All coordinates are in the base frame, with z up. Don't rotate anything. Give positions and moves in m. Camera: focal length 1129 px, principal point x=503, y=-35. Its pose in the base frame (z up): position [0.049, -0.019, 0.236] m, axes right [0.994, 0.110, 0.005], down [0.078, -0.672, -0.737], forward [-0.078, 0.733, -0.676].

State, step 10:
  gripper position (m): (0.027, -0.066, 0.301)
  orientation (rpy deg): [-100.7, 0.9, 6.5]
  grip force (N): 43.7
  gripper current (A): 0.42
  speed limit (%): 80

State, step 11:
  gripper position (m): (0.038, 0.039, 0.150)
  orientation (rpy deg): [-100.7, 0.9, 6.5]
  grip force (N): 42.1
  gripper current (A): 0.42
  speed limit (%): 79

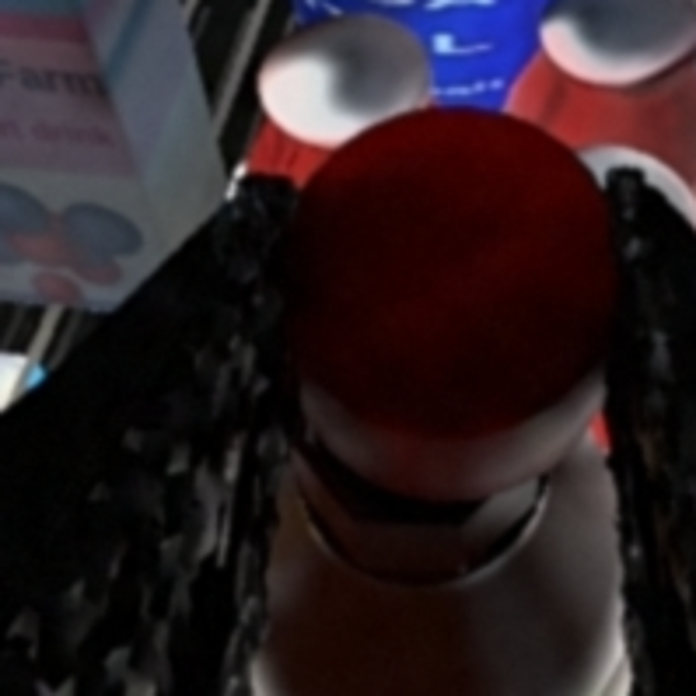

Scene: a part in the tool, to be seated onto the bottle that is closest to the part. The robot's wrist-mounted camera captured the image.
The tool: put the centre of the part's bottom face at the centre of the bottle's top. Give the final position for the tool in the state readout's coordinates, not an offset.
(0.035, 0.035, 0.142)

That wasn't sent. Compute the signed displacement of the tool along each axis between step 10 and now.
(0.011, 0.105, -0.151)

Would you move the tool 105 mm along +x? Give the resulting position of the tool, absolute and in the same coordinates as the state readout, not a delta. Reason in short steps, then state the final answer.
Now at (0.038, 0.039, 0.150)
Move by (0.105, 0.000, 0.000)
x: 0.038 + 0.105 = 0.143
y: 0.039 + 0.000 = 0.039
z: 0.150 + 0.000 = 0.150
Final answer: (0.143, 0.039, 0.150)
